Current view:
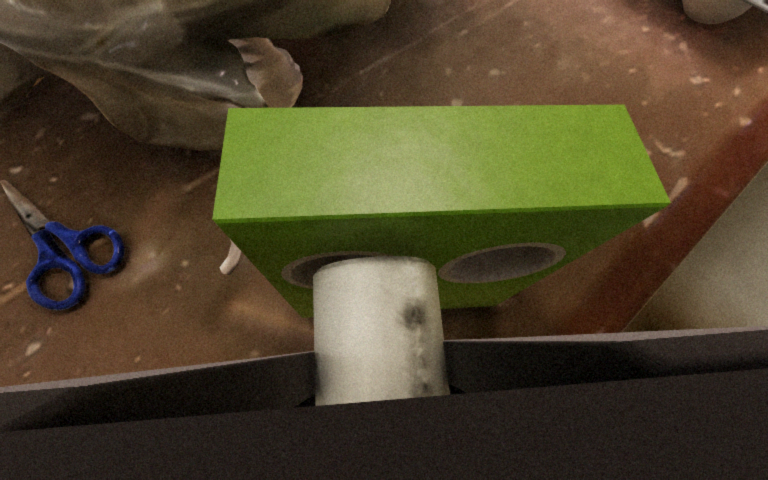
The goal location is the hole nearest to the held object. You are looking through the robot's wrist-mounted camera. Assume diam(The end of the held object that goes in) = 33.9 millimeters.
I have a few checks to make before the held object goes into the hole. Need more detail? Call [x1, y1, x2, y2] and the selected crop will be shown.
[250, 190, 540, 480]
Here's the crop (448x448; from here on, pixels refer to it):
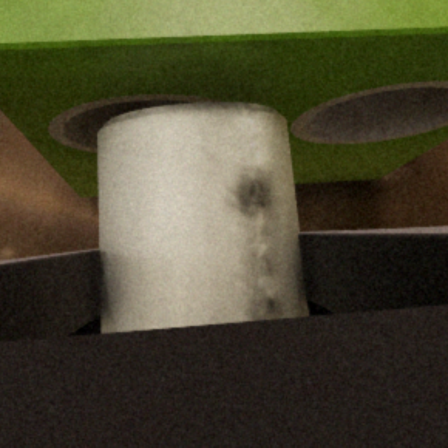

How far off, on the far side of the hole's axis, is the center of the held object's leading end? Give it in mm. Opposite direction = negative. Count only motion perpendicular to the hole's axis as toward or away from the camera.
-13.6

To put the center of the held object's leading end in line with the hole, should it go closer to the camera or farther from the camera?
Farther

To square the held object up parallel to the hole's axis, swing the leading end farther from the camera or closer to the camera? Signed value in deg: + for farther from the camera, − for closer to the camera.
8

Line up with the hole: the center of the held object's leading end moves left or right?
Left

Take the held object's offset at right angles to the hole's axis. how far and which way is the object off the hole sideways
8.2 mm right

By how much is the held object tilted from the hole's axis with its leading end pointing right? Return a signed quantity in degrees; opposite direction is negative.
0
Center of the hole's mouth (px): (150, 130)
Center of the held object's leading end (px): (192, 121)
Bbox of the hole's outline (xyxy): [63, 100, 233, 152]
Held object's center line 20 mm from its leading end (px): (199, 235)
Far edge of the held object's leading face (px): (189, 136)
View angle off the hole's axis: 72°
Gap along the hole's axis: 3.1 mm
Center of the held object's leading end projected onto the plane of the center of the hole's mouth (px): (191, 105)
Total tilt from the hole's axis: 8°
